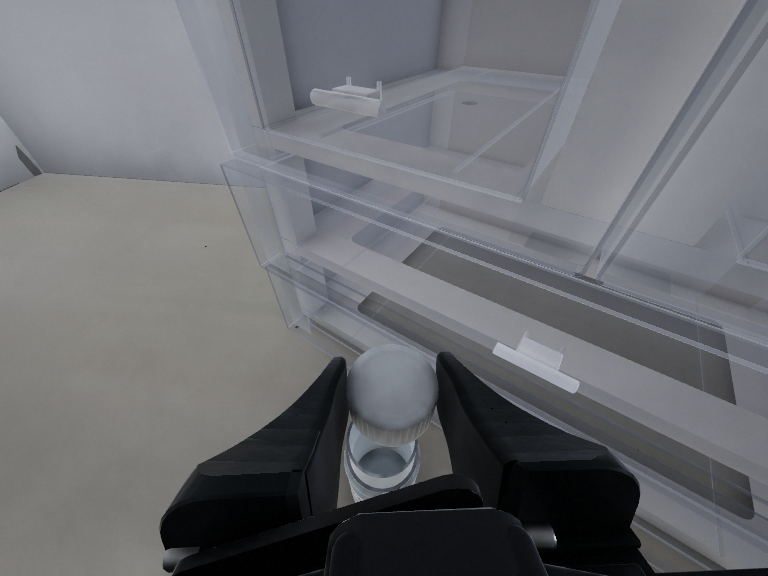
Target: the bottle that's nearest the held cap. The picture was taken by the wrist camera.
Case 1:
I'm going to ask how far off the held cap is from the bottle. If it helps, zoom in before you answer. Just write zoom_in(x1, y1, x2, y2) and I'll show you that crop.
zoom_in(270, 310, 470, 510)
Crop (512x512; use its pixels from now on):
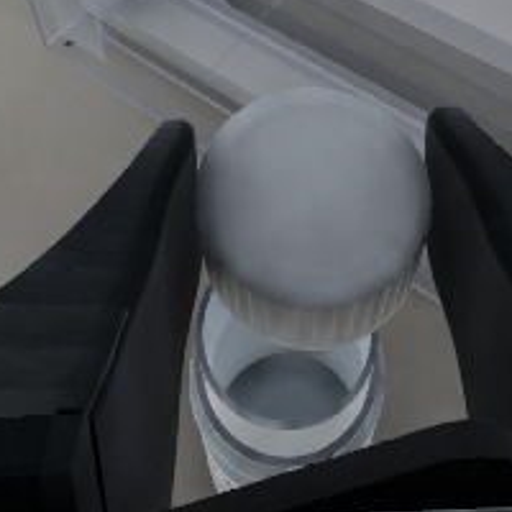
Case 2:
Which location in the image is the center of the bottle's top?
(287, 325)
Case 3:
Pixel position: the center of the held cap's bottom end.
(310, 236)
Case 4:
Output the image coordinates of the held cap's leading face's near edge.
(308, 352)
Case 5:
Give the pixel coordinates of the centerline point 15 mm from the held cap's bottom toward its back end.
(312, 193)
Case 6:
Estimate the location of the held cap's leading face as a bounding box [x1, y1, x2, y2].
[202, 142, 418, 352]
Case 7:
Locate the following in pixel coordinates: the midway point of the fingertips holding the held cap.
(310, 161)
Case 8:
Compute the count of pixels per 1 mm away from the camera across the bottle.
6.2
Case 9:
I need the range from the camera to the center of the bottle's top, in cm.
14.5 cm
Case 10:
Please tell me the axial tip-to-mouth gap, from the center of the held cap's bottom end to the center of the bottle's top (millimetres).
12.6 mm
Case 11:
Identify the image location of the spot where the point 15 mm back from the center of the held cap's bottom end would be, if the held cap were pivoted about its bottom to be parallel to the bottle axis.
(312, 191)
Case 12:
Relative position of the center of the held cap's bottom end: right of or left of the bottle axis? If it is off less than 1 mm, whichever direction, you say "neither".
right
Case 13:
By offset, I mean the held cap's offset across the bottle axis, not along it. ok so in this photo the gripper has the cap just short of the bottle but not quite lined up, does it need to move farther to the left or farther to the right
farther to the left
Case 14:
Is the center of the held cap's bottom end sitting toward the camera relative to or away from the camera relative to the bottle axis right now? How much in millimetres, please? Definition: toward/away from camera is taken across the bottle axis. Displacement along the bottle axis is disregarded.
away, 9.7 mm
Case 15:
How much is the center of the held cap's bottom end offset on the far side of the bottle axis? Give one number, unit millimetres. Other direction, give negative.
+9.7
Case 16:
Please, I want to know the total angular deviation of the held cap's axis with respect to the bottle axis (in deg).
1 degree
